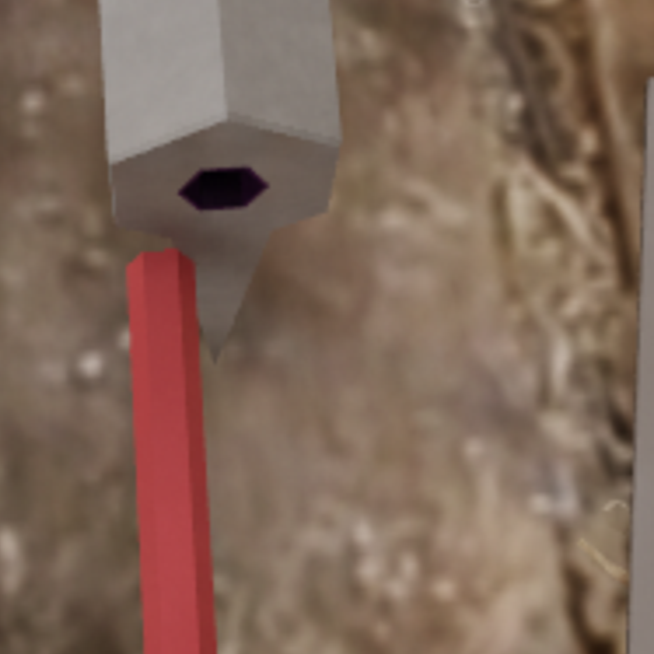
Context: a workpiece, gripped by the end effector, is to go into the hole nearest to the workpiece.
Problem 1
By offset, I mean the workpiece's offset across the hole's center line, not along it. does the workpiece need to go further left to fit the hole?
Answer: no

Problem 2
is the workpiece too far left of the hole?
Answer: yes

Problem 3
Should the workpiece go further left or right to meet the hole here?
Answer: right

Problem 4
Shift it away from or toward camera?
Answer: Toward

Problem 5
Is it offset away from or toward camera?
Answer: Away
